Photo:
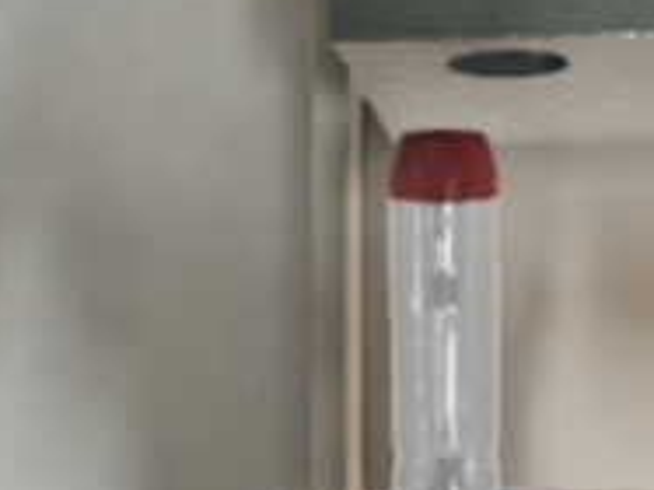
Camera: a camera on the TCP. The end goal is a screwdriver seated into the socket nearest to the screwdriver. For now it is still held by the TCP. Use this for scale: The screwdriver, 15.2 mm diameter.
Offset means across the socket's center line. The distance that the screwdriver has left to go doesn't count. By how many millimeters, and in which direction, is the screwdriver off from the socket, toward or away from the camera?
5.1 mm away from the camera
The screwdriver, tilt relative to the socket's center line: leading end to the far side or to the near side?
near side
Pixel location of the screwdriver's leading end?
(442, 132)
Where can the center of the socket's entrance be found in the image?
(508, 64)
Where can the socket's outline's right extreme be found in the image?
(569, 64)
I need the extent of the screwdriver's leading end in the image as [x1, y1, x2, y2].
[396, 129, 488, 135]
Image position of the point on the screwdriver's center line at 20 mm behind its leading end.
(444, 276)
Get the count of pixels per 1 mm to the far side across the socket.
1.7
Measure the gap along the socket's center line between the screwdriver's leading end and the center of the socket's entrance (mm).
8.0
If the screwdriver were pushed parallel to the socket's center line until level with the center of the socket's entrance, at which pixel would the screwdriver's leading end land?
(442, 73)
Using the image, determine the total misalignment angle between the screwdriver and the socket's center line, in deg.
13
